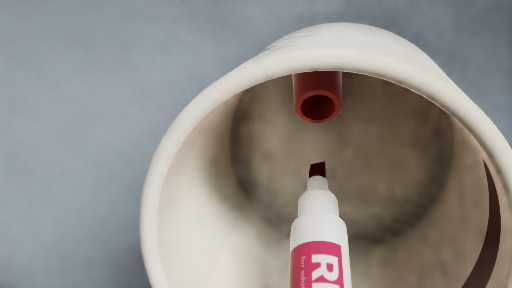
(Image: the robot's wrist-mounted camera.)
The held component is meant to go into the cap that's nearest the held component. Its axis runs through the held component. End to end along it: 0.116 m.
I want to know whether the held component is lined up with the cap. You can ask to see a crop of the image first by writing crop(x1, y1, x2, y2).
crop(230, 40, 450, 260)
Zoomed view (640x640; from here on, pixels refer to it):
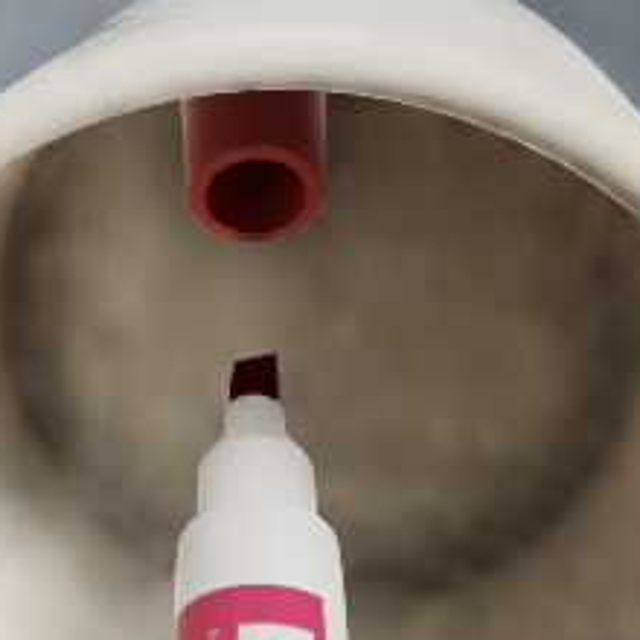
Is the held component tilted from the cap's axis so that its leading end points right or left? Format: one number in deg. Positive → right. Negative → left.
+0.3
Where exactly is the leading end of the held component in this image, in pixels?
[258, 361]
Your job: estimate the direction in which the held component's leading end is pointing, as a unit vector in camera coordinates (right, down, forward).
[0.06, -0.72, 0.70]
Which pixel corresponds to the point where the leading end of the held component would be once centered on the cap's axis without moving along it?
[262, 350]
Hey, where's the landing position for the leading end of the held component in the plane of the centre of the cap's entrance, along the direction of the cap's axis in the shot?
[252, 208]
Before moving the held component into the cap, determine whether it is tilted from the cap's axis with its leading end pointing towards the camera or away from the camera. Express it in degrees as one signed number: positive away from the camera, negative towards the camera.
+2.0
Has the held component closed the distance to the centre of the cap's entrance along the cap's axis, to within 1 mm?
no
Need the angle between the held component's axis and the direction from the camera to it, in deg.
48.0
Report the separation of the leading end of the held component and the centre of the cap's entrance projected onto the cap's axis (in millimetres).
24.3
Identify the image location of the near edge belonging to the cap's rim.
[254, 158]
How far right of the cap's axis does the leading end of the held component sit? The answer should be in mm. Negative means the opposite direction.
-0.5
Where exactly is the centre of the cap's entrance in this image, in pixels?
[256, 197]
